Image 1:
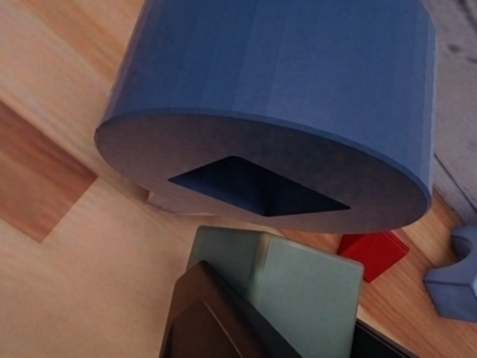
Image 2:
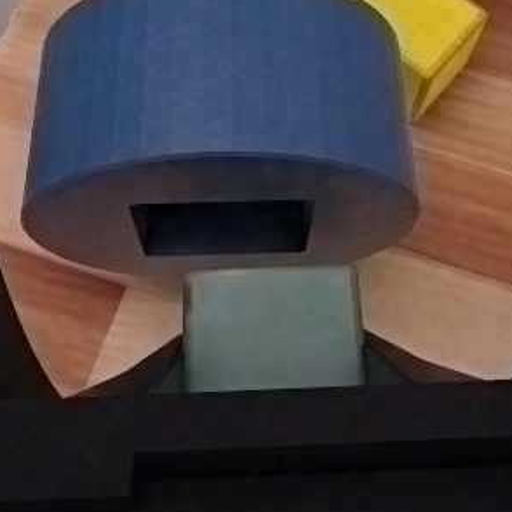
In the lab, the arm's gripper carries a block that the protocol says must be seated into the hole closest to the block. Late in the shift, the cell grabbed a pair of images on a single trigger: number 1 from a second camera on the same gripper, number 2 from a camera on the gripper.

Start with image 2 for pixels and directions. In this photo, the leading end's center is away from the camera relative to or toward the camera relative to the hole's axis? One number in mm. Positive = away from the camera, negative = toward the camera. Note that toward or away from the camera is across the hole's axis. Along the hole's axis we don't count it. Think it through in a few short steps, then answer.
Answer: Image 2: leading end at [268, 279], hole at [223, 230]
Image 1: leading end at [276, 242], hole at [253, 193]
Let g be the gap along the axis, d the offset away from image 2's camera, and s the offset to the right in image 2
s ≈ 8.1 mm
In image 2 it looks 8.9 mm out along the axis: 0.96 g + 0.3 d - 0.01 s = 8.9
In image 1 it looks 7.9 mm across the axis (right is positive): -0.54 d + 0.84 s = 7.9
Solving: g = 10.0 mm, d = -2.0 mm
Answer: -2.0
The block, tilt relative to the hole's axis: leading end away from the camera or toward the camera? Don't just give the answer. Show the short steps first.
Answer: Leading end at [268, 279]
10 mm back along its center line: [270, 337]
If it were straight, that would be at [269, 337]
The difference has a component of 1.0 px away from the camera
At about 1.12 px/mm, that's 1.0 / 1.12 = 0.9 mm
Its tail end leans asin(0.9 / 10) = 5° that way, so its leading end points toward the camera
Answer: Toward
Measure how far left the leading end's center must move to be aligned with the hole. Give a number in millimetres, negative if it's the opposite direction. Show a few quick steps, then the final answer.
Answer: Leading end at [268, 279], hole at [223, 230]
Gap along the axis ≈ 9.9 mm
Pushed straight in, it lands at [266, 226]
Its miss has a component of 42.5 px right
Scale that way ≈ 5.22 px/mm
Offset = 42.5 / 5.22 = 8.1 mm
Answer: 8.1
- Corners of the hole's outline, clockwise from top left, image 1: [165, 180], [233, 153], [354, 208], [265, 217]
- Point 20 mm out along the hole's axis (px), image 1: [236, 277]
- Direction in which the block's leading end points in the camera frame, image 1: [0.25, -0.94, 0.23]
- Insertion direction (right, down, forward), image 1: [0.21, -0.93, 0.31]
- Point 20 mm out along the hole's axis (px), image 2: [224, 341]
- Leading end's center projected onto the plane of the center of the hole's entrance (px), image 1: [283, 203]
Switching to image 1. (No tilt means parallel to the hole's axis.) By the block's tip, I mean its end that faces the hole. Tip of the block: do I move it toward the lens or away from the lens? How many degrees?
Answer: Away from the lens, 4°
